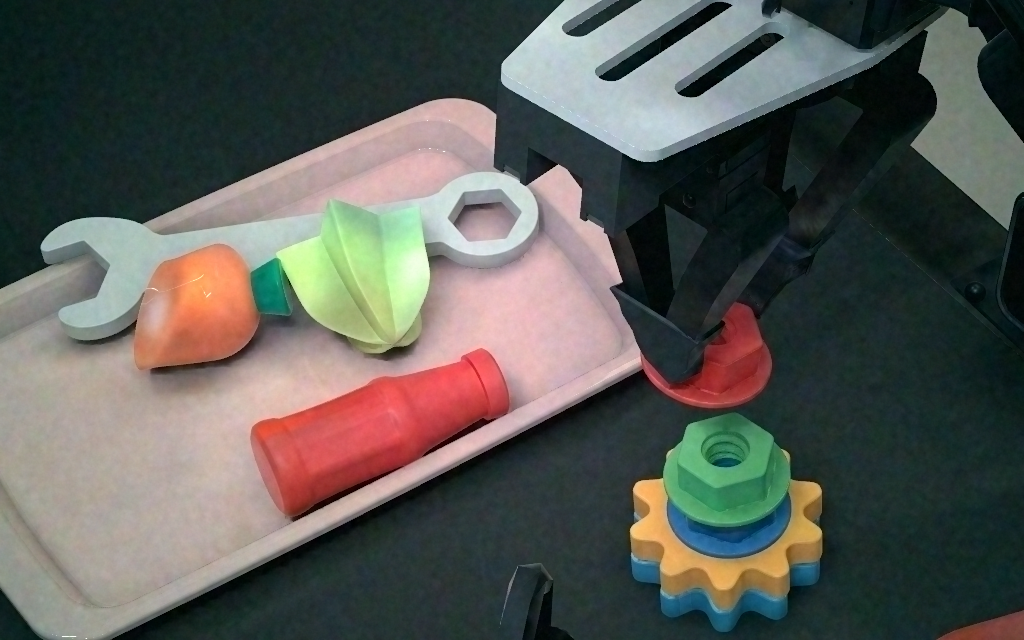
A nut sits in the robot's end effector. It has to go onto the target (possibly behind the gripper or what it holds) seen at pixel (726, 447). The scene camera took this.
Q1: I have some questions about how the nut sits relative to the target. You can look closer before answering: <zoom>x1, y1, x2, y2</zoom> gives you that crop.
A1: <zoom>580, 270, 840, 530</zoom>
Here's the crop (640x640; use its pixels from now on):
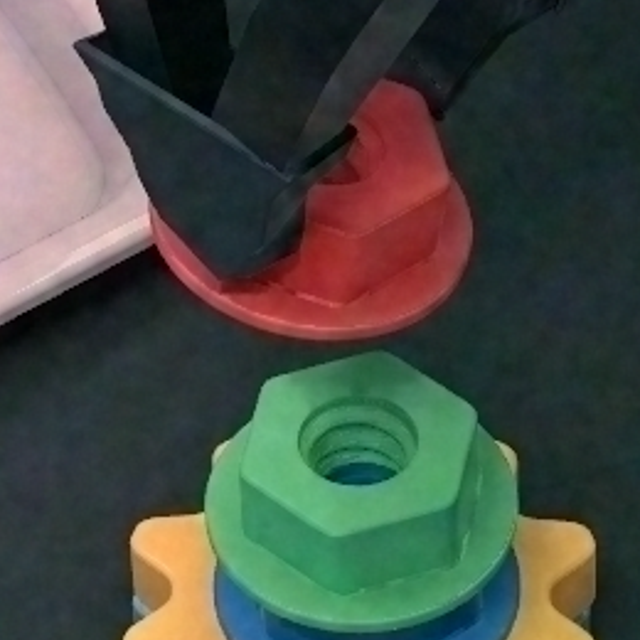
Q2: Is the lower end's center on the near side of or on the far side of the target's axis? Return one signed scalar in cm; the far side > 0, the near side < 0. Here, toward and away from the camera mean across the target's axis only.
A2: +0.72
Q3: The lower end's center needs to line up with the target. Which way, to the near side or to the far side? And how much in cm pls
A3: near side, 0.72 cm
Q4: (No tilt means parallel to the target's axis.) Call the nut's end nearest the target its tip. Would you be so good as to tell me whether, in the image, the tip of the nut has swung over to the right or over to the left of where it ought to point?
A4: It has swung 10° over to the left.
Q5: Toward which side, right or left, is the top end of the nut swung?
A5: right
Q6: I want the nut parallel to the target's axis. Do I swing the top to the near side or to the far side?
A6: near side
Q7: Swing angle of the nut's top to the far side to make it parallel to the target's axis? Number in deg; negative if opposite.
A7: -2
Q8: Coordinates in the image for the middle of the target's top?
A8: [359, 437]
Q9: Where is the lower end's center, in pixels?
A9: [308, 225]
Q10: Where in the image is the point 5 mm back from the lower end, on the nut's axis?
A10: [315, 192]
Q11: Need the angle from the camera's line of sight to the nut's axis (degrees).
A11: 46°
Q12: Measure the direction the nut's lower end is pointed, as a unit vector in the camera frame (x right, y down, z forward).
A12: [-0.08, 0.71, 0.70]
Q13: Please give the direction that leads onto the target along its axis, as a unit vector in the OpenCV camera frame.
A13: [0.09, 0.70, 0.71]
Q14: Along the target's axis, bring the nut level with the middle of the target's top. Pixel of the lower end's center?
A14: [315, 389]
